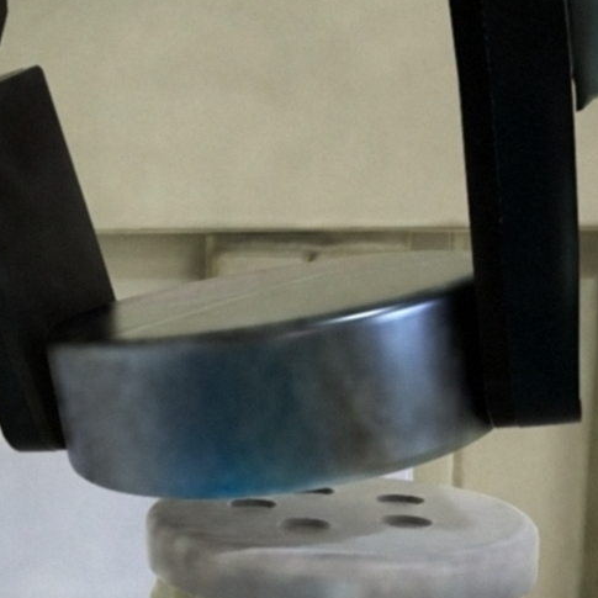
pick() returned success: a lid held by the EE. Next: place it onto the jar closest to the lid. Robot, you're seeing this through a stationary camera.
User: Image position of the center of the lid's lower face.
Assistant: (280, 424)
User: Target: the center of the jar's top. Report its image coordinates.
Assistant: (333, 507)
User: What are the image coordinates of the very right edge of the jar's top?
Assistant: (535, 513)
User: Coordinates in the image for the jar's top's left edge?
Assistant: (147, 501)
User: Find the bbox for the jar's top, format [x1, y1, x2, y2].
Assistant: [145, 472, 537, 559]
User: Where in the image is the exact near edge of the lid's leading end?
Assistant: (277, 498)
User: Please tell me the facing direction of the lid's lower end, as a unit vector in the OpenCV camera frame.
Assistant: [0.18, 0.95, 0.24]
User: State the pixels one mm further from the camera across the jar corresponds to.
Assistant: 2.2
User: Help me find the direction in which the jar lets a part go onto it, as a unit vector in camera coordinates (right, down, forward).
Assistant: [0.01, 0.99, 0.14]
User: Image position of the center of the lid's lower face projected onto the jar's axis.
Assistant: (334, 427)
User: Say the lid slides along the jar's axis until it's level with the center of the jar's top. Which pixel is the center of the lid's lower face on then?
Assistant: (280, 502)
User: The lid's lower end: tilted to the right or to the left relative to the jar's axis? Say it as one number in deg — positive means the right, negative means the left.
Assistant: 8
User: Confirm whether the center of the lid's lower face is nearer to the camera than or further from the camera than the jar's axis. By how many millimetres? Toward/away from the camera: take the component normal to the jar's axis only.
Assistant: Further, 1.6 mm
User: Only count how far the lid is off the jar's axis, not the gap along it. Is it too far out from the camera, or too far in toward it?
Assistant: Too far out from the camera, 1.6 mm.
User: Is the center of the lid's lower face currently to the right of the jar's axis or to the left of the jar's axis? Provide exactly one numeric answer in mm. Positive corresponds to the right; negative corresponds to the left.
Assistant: -5.4
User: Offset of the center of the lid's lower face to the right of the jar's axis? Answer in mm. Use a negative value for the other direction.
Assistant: -5.4
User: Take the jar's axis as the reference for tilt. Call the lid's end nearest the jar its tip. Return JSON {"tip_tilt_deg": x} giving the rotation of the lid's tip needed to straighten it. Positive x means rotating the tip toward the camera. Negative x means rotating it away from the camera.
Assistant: {"tip_tilt_deg": 8}
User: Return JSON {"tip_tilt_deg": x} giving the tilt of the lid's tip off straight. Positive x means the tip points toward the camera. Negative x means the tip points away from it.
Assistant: {"tip_tilt_deg": -8}
